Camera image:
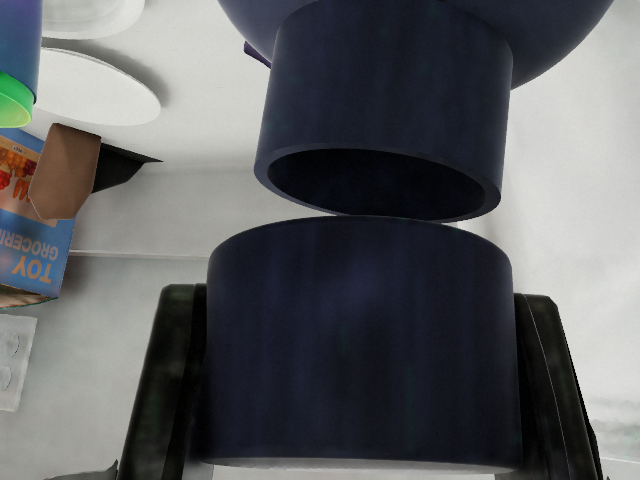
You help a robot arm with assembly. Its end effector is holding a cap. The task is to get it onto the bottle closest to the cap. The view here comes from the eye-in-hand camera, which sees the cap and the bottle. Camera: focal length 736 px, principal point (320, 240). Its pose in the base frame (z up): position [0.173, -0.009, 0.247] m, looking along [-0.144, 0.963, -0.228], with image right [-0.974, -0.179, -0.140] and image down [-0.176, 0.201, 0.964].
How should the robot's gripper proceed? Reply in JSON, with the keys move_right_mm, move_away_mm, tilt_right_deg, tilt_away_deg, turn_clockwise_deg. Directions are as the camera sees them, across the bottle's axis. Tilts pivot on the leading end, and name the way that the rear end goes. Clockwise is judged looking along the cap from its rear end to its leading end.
{"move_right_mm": 0.9, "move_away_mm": 1.5, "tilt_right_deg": -6, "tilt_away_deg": 6, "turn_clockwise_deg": 0}
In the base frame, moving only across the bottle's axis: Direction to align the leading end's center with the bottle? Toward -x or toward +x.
-x
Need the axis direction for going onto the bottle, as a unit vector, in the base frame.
[0.00, 0.00, -1.00]
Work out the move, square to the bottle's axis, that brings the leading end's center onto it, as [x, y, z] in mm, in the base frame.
[-1.2, 1.3, 0.0]
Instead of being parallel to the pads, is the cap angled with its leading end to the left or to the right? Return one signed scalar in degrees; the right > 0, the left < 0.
0
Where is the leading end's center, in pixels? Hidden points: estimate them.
(358, 266)
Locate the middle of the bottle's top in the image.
(375, 189)
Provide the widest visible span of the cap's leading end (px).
302 px
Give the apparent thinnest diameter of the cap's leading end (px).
93 px
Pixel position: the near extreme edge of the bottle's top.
(381, 144)
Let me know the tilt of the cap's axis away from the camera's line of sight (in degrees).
72°
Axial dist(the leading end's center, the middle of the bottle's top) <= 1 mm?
no
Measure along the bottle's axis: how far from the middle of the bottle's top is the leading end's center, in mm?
12.3 mm
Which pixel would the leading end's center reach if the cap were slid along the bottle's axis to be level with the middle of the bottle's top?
(369, 185)
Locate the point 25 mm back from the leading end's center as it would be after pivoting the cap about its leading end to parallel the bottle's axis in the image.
(334, 446)
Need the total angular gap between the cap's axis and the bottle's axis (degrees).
9°
